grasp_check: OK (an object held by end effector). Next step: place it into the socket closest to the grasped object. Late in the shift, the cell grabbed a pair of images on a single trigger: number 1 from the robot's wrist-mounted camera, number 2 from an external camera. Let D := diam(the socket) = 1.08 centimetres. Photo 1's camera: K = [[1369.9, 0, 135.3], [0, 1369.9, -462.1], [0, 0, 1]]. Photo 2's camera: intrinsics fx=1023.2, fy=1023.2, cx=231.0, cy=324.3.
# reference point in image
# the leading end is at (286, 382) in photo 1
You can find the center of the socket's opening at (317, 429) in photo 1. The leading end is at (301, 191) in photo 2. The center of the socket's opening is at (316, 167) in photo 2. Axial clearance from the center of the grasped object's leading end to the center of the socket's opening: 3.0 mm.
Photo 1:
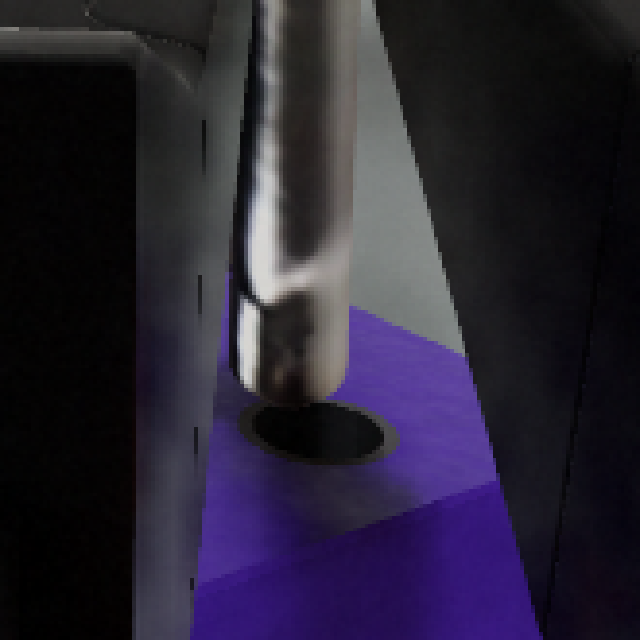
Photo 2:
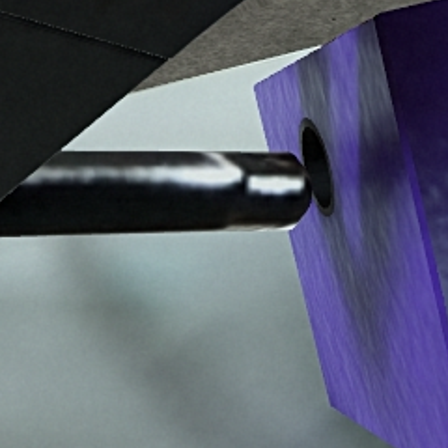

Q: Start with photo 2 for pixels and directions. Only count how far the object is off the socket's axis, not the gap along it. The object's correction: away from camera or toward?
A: Away from the camera.
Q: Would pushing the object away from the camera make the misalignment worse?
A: No
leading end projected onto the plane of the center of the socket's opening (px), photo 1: (285, 421)
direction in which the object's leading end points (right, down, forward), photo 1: [-0.02, 0.99, 0.10]
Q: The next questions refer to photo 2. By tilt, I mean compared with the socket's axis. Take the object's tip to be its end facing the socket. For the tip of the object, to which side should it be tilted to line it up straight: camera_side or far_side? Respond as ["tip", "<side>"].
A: ["tip", "camera_side"]
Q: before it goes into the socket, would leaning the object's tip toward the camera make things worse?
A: no
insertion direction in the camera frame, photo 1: [-0.04, 0.98, -0.20]
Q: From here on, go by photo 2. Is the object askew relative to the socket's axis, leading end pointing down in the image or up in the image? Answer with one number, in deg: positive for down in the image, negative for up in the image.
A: 13
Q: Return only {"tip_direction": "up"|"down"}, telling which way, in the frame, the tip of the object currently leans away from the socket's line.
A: {"tip_direction": "down"}
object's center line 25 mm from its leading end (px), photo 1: (294, 98)
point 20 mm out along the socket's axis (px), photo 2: (168, 206)
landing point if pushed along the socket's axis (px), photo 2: (323, 185)
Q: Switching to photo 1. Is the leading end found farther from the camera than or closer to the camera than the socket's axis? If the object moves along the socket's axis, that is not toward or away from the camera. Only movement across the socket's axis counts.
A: farther
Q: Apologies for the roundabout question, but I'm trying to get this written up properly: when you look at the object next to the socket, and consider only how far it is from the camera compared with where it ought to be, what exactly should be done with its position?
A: Move it closer to the camera
